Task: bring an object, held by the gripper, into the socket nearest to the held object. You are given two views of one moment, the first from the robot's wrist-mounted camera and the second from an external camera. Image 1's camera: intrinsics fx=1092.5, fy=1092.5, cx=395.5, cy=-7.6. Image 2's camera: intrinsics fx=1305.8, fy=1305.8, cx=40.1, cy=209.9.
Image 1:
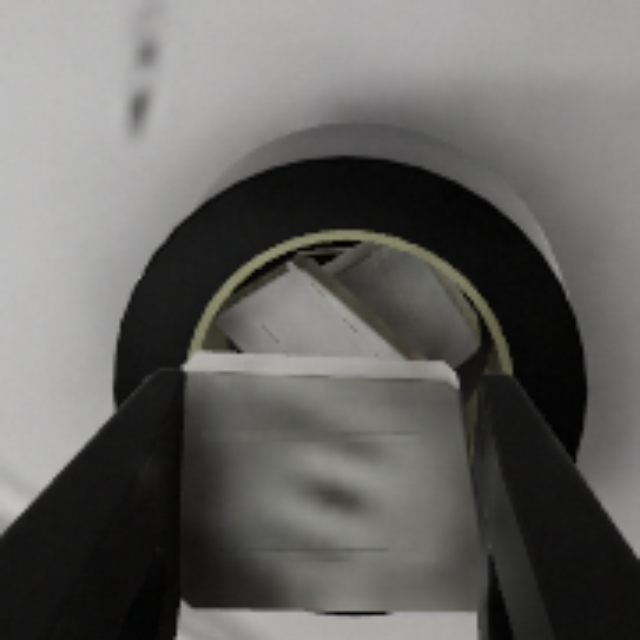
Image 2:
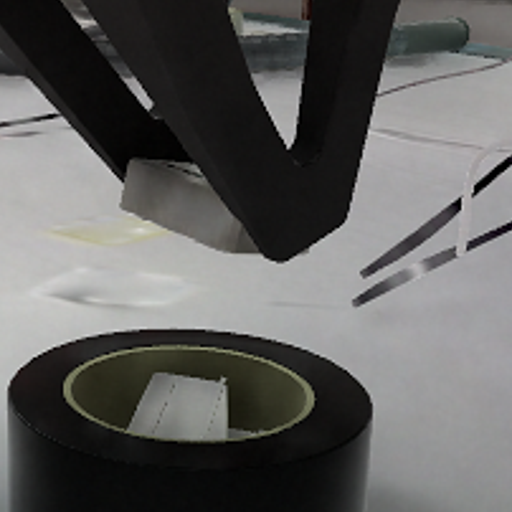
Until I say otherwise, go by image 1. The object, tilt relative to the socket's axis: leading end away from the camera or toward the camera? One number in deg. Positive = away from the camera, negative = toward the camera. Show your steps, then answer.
Leading end at (335, 462)
10 mm back along its center line: (330, 496)
If it were straight, that would be at (325, 520)
The difference has a component of 23.1 px toward the camera
At about 10.94 px/mm, that's 23.1 / 10.94 = 2.1 mm
Its rear end leans asin(2.1 / 10) = 12° that way, so its leading end points away from the camera
So: 12
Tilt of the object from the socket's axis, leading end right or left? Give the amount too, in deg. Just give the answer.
0 deg
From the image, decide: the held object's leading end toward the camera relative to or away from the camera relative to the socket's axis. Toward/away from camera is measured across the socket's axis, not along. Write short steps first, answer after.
Image 1: leading end at (335, 462), socket at (348, 392)
Image 2: leading end at (216, 233), socket at (187, 389)
Let g be the gap along the axis, d the offset away from image 1's camera, and s the offset to the right in image 1
s ≈ -0.2 mm
In image 1 it looks 6.5 mm out along the axis: 0.42 g + 0.91 d = 6.5
In image 2 it looks 24.1 mm out along the axis: 0.92 g - 0.2 d - 0.32 s = 24.1
Solving: g = 25.2 mm, d = -4.5 mm
So: Toward
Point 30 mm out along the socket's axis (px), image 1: (326, 536)
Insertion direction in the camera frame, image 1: [0.03, -0.08, 1.00]
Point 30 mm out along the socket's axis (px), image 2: (193, 206)
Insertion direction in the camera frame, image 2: [0.00, 0.97, 0.26]
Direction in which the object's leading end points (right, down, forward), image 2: [-0.19, 0.97, 0.17]
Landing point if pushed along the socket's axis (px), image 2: (211, 384)
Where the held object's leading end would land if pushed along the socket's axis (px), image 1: (352, 355)
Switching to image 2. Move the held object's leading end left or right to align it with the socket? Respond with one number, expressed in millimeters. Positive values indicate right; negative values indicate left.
-3.7
